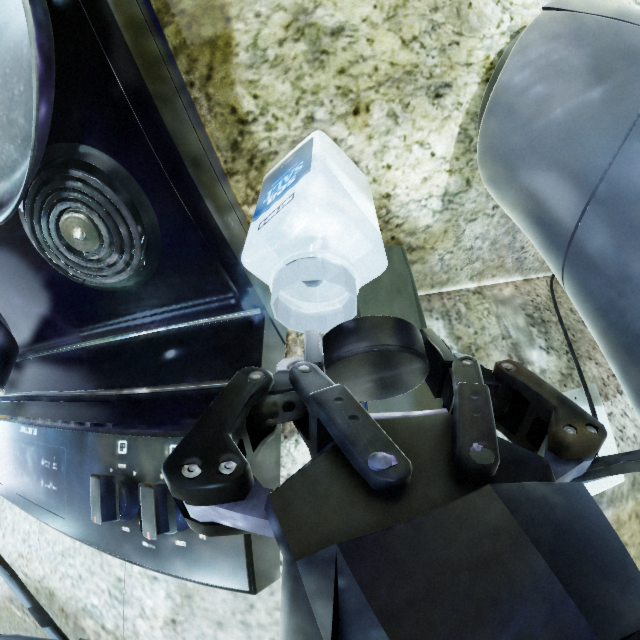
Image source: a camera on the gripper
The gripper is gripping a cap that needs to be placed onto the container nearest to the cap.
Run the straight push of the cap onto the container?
Not yet. Move the cap 29 mm left and 4 mm toward the camera. Then push it straight on.
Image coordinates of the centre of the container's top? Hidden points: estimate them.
(314, 309)
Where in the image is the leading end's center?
(371, 347)
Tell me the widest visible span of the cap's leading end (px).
104
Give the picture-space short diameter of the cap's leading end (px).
57
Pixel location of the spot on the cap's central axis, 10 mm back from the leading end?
(373, 364)
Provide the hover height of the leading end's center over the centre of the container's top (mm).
26
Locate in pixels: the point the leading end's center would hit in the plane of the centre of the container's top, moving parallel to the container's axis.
(366, 310)
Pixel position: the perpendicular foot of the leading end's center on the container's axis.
(314, 347)
